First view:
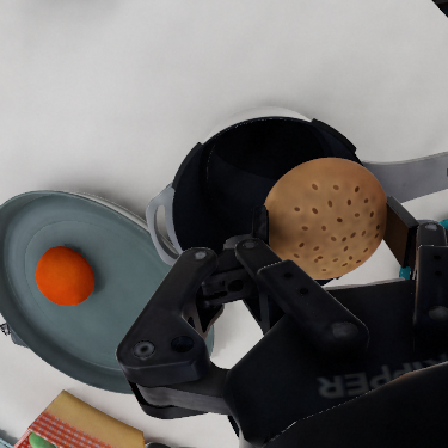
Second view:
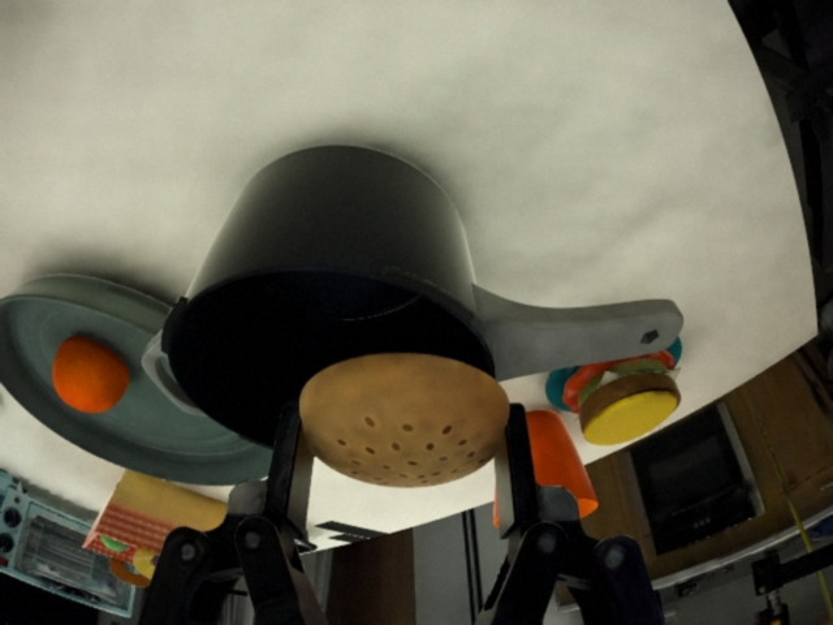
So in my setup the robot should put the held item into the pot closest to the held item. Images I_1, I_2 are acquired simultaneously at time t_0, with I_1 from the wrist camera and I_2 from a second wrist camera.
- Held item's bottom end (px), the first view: [324, 218]
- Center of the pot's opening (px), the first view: [274, 219]
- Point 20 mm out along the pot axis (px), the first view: [277, 236]
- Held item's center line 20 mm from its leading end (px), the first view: [330, 237]
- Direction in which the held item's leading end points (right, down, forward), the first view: [0.02, -0.30, 0.95]
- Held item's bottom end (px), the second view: [404, 411]
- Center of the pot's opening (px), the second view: [327, 391]
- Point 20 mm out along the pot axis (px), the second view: [322, 444]
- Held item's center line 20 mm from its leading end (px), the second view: [400, 470]
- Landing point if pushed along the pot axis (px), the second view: [403, 386]
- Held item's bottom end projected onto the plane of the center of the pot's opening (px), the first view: [321, 211]
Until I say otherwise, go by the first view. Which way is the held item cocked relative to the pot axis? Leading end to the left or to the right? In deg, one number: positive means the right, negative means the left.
+4
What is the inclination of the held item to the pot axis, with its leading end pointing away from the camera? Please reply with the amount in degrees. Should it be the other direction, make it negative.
-1
